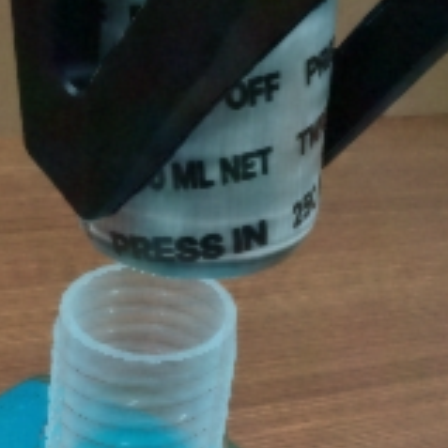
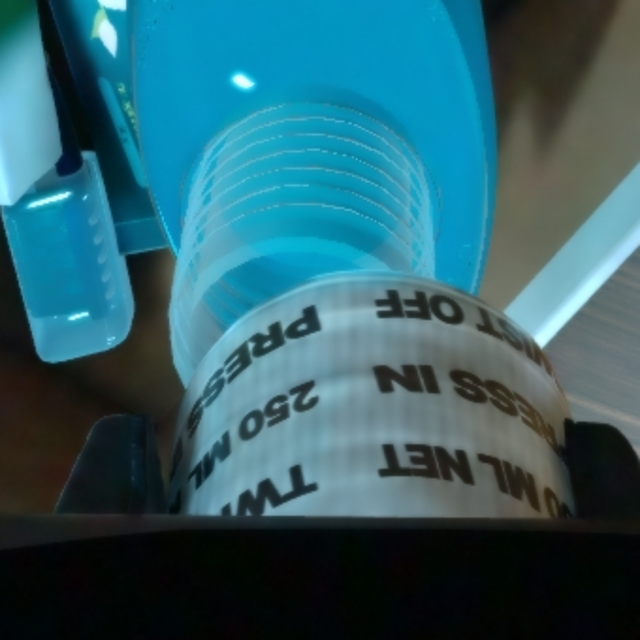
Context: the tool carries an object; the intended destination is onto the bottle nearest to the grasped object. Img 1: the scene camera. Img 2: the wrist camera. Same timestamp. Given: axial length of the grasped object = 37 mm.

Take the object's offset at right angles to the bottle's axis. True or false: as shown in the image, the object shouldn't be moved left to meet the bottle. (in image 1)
False
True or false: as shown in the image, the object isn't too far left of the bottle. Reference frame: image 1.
True
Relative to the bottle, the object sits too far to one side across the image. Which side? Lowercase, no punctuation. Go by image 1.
right
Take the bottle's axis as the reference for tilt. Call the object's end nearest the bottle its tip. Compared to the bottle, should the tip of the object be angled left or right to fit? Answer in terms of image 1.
Left.
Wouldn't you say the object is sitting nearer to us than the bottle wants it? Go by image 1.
No
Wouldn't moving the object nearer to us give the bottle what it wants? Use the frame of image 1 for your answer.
Yes
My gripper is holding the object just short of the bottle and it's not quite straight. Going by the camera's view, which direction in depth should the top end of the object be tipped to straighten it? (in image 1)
Toward the camera
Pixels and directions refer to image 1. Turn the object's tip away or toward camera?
away
